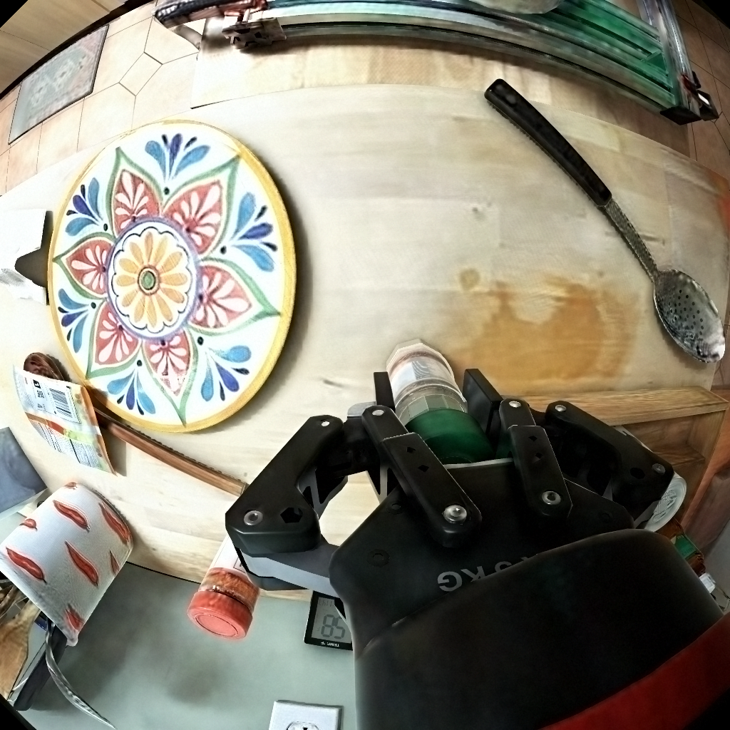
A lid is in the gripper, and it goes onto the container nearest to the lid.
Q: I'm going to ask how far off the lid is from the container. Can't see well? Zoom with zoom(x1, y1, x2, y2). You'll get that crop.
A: zoom(370, 340, 530, 500)
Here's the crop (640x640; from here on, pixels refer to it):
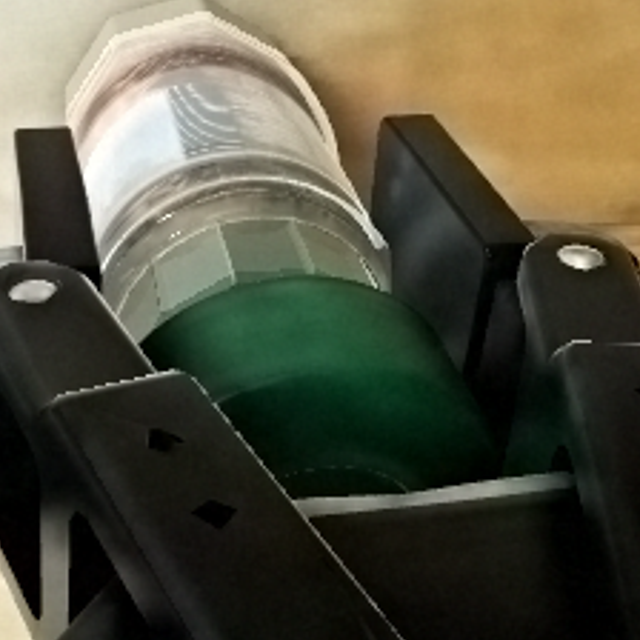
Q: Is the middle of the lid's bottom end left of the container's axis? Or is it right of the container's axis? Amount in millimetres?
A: 0.0 mm
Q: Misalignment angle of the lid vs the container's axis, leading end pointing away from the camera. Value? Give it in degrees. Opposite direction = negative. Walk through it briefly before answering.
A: If it were straight, the lid would be seen about 33° from end-on
It's seen about 42° from end-on
Its tail end leans 42 - 33 = 9° away from the camera, so its leading end points towards the camera
Final answer: -9
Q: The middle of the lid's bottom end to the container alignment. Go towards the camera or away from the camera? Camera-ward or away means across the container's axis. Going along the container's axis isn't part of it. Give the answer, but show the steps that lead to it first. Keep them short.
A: Leading end at [276, 427], container at [270, 404]
Gap along the axis ≈ 8.5 mm
Pushed straight on, it lands at [265, 388]
Its miss has a component of 16.8 px towards the camera
Scale that way ≈ 7.48 px/mm
Offset = 16.8 / 7.48 = 2.2 mm
Final answer: away
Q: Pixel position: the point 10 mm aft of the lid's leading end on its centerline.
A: [295, 490]
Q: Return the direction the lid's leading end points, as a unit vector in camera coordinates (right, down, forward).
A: [-0.01, -0.44, 0.90]
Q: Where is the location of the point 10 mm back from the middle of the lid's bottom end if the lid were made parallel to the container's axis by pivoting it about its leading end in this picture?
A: [291, 478]
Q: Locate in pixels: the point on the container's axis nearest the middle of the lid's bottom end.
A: [281, 444]
